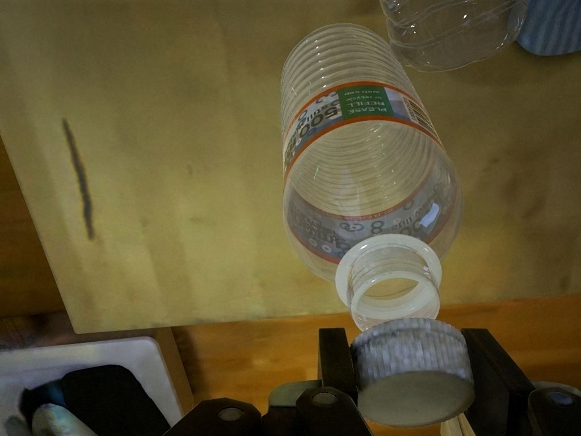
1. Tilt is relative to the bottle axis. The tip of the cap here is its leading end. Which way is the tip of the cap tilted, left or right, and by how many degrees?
Right, 3.4 degrees

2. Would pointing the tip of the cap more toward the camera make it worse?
Yes

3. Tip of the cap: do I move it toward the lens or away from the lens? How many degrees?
Away from the lens, 13.2°

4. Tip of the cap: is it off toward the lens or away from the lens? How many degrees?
Toward the lens, 13.2°
